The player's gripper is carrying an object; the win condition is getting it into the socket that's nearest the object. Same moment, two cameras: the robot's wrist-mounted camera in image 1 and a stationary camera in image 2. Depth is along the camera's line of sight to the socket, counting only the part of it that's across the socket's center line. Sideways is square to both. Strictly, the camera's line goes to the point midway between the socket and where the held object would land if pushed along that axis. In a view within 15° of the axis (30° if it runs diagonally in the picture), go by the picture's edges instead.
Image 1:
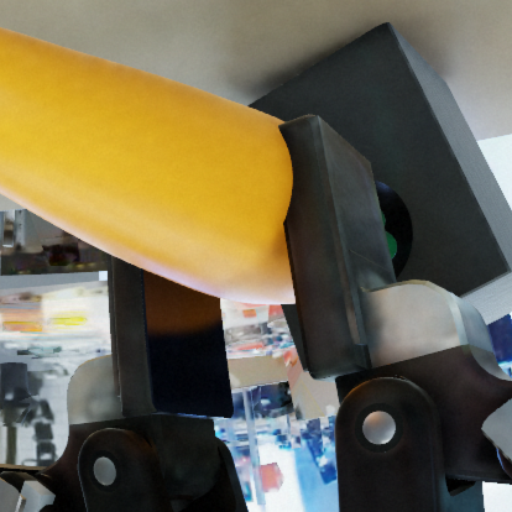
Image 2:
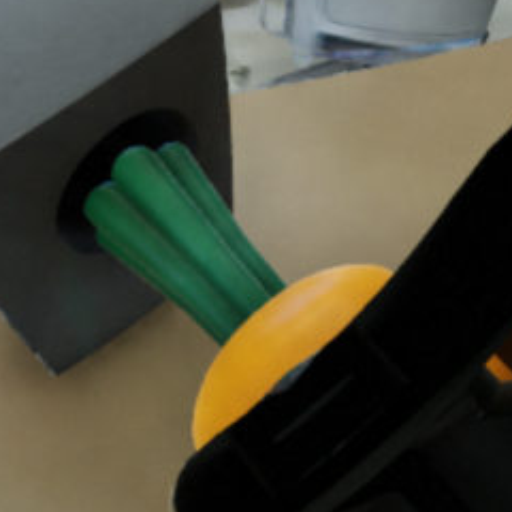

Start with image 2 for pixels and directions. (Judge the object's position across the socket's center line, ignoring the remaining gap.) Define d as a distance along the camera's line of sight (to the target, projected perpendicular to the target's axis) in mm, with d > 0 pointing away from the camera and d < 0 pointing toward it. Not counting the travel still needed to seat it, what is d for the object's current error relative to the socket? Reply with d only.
-3.4
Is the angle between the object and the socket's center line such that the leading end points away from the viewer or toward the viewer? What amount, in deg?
Away, 7°
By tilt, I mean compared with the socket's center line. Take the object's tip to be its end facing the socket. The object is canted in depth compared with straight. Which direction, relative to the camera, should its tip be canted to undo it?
Toward the camera
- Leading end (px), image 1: [355, 246]
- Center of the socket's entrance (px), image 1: [353, 238]
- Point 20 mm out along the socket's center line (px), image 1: [311, 222]
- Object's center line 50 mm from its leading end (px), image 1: [261, 213]
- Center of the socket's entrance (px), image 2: [132, 186]
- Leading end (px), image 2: [136, 190]
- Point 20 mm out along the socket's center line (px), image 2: [213, 261]
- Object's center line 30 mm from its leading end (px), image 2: [256, 319]
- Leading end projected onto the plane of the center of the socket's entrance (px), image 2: [124, 178]
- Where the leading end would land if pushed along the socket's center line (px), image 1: [361, 248]
